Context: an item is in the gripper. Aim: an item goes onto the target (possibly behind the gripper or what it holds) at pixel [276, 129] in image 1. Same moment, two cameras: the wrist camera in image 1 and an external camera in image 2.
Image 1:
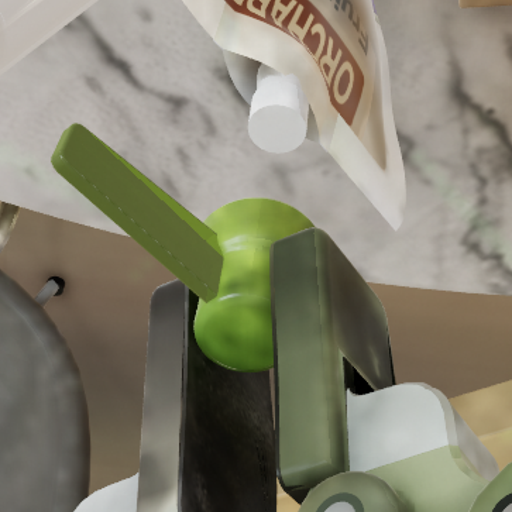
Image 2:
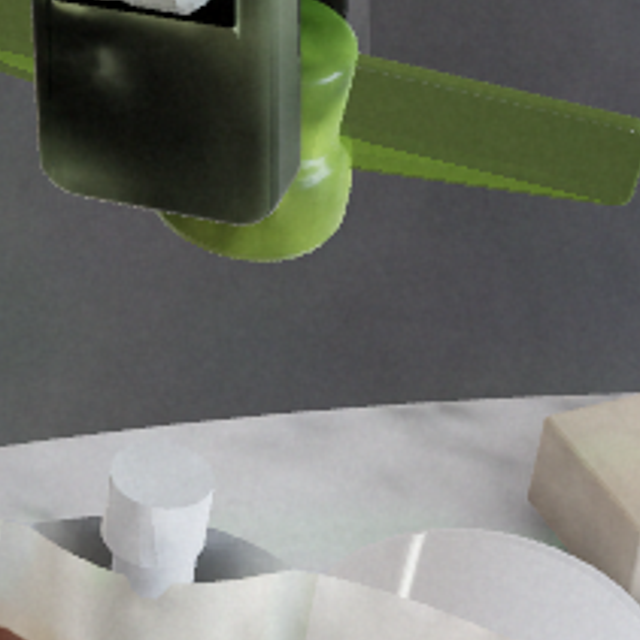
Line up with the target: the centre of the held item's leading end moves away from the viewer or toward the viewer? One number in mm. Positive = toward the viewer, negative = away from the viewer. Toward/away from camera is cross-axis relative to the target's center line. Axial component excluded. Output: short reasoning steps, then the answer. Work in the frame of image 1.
Image 1: leading end at [261, 242], target at [276, 129]
Image 2: leading end at [238, 209], target at [162, 474]
Let g be the gap along the axis, d the offset away from image 1's camera, and s the offset to the right in image 1
s ≈ -0.5 mm
In image 1 it looks 16.0 mm out along the axis: 0.57 g + 0.82 d = 16.0
In image 2 it looks 2.9 mm across the axis (right is positive): -0.65 d - 0.76 s = 2.9
Solving: g = 33.6 mm, d = -3.9 mm
So: -3.9

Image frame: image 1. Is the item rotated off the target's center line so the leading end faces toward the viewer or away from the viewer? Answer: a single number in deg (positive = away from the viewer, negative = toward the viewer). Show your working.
Leading end at [261, 242]
20 mm back along its center line: [247, 335]
If it were straight, that would be at [250, 344]
The difference has a component of 9.0 px toward the viewer
At about 5.65 px/mm, that's 9.0 / 5.65 = 1.6 mm
Its tail end leans asin(1.6 / 20) = 5° that way, so its leading end points away from the viewer
So: 5

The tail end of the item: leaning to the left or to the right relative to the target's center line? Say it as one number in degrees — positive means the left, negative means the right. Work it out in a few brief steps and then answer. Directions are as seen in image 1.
Leading end at [261, 242]
20 mm back along its center line: [247, 335]
If it were straight, that would be at [250, 344]
The difference has a component of 3.7 px to the left
At about 7.98 px/mm, that's 3.7 / 7.98 = 0.5 mm
Its tail end leans asin(0.5 / 20) = 1° that way, so its leading end points to the right
So: 1
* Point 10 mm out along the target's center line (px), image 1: [273, 164]
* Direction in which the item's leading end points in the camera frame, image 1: [0.02, -0.54, 0.84]
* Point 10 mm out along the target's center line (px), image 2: [175, 392]
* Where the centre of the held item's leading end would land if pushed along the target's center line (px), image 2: [191, 496]
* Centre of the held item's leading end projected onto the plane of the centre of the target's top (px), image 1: [275, 109]
